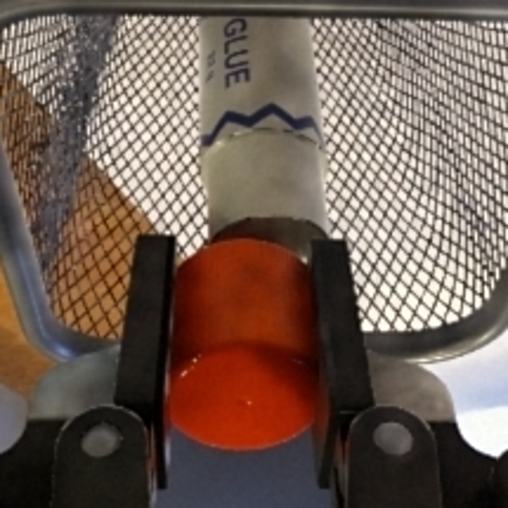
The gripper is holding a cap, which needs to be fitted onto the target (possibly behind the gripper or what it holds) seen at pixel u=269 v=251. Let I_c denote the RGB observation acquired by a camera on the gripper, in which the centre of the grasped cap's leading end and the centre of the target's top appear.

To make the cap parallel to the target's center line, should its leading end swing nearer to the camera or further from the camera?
Nearer

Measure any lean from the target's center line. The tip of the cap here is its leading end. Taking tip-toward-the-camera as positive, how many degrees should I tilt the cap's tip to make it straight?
15 degrees

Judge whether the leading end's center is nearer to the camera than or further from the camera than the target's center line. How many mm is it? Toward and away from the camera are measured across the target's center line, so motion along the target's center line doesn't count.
0.2 mm nearer

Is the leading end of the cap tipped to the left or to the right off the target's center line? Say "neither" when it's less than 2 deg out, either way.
neither
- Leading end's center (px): (242,295)
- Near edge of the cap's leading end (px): (238,238)
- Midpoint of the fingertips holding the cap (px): (242,276)
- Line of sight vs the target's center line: 56 deg
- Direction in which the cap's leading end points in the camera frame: [-0.06, -0.62, 0.78]
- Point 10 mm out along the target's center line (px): (272,296)
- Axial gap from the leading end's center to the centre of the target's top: 9.6 mm
